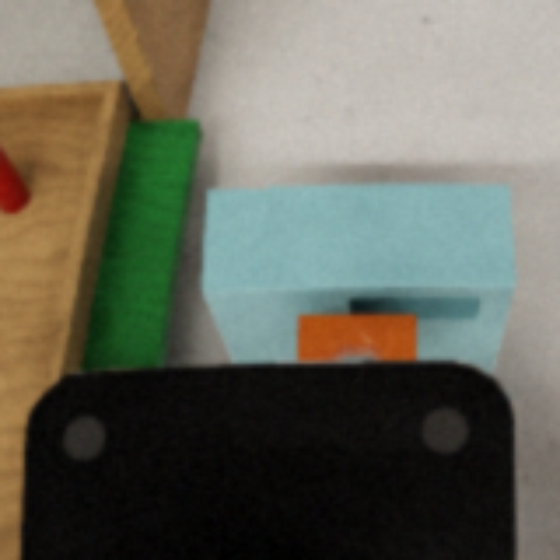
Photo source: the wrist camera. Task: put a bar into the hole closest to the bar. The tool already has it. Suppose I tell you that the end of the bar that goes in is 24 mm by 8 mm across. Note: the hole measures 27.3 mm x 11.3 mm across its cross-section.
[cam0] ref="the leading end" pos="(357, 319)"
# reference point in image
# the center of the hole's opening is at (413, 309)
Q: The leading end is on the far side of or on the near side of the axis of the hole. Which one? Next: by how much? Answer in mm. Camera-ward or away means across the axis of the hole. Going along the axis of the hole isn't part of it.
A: 2.4 mm to the near side

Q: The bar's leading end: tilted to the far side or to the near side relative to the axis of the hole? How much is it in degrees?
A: 5° to the near side

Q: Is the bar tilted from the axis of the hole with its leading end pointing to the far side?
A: no

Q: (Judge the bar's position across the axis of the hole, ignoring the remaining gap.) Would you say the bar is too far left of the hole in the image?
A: Yes

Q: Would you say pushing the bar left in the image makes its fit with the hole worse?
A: Yes
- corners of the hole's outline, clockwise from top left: (347, 298), (480, 298), (476, 320), (349, 320)
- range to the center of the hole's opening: 21.0 cm
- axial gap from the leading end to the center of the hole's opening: 3.5 mm
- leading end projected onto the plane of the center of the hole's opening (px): (357, 304)
